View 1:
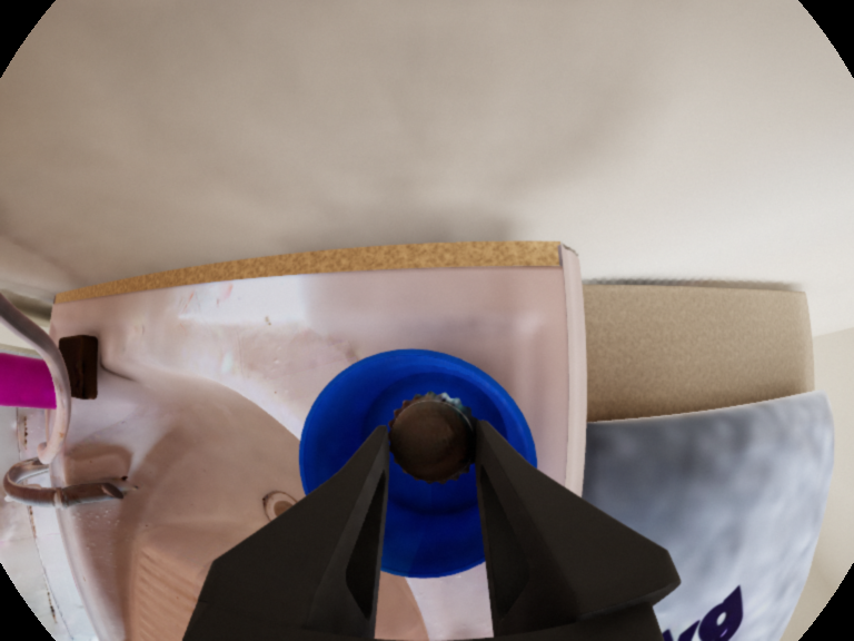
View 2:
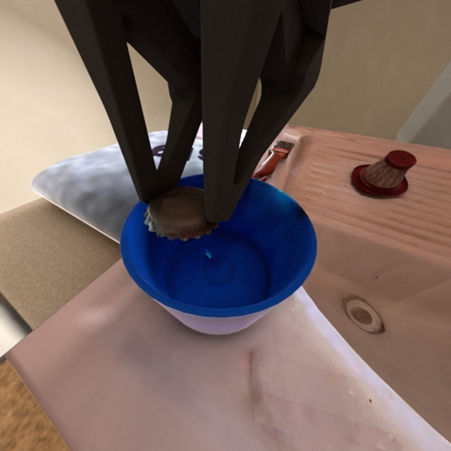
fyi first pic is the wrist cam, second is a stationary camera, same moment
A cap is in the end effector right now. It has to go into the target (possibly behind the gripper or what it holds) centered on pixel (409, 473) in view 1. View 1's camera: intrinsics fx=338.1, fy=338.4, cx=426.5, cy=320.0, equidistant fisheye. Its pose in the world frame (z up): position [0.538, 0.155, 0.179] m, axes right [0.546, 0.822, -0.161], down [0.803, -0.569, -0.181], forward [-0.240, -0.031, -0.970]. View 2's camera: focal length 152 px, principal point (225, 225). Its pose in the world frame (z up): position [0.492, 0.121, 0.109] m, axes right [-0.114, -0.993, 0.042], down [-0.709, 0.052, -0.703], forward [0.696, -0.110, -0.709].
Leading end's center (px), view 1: (433, 439)
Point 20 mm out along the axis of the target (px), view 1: (396, 488)
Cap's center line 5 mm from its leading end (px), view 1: (430, 442)
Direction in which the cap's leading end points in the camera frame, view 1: [0.19, 0.11, 0.98]
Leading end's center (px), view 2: (185, 212)
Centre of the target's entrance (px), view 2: (221, 215)
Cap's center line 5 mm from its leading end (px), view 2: (184, 203)
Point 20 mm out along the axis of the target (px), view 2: (222, 180)
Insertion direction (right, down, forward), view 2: [-0.04, 0.70, 0.71]
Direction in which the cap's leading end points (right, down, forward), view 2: [-0.10, 0.73, 0.67]
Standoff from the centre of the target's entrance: 8.6 mm
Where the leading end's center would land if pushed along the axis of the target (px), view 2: (187, 226)
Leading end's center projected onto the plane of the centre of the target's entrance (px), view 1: (436, 435)
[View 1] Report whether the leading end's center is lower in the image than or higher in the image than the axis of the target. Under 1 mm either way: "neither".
Higher
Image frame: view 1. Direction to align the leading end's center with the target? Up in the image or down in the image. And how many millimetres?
15.2 mm down
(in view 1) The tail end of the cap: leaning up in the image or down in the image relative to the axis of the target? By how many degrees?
4° down
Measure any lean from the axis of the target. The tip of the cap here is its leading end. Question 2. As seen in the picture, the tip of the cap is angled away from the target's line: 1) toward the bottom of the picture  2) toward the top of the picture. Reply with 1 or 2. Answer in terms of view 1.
2
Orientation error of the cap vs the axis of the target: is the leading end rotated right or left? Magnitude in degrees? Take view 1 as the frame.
2° right
